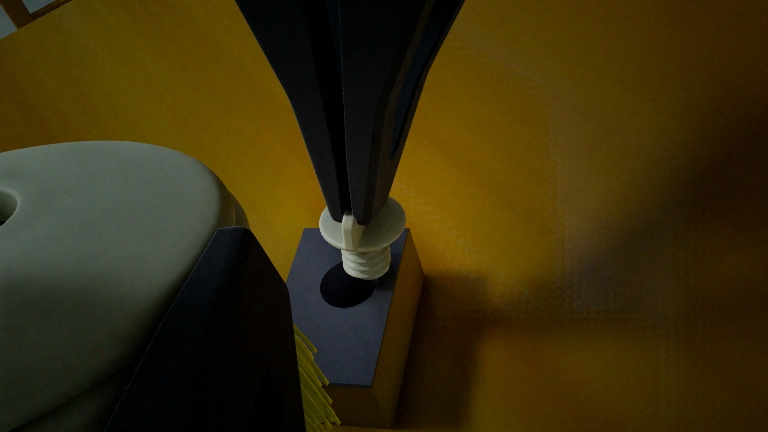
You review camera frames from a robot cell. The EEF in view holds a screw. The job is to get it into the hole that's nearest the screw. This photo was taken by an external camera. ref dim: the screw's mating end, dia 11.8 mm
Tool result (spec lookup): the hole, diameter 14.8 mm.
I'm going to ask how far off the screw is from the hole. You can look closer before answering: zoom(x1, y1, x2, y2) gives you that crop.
zoom(250, 190, 450, 390)
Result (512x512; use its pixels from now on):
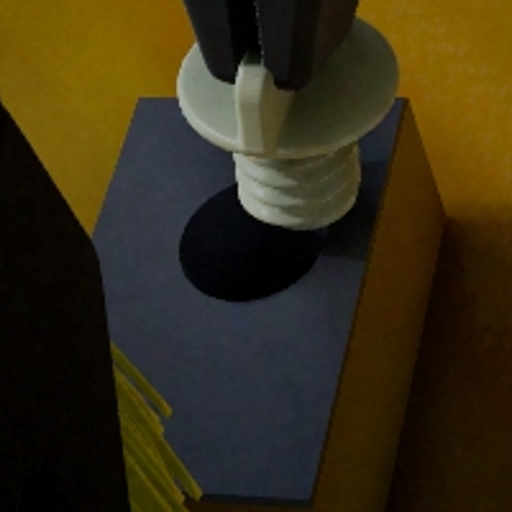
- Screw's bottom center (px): x=298, y=194
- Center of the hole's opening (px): x=252, y=238
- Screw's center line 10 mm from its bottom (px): x=290, y=118
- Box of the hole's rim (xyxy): [178, 177, 327, 301]
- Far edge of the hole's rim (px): x=231, y=185
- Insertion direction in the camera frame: [0.23, 0.66, 0.72]
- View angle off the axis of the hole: 40.7 deg
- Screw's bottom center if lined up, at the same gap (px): x=245, y=220
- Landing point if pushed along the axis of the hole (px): x=306, y=212
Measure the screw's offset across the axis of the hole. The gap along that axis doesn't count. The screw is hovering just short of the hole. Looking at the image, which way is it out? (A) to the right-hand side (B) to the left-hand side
A
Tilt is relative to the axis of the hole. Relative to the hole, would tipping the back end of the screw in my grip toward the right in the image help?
No
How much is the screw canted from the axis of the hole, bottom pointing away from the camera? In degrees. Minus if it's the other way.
-2.4
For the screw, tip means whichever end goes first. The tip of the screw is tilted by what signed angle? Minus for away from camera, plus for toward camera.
+2.4°
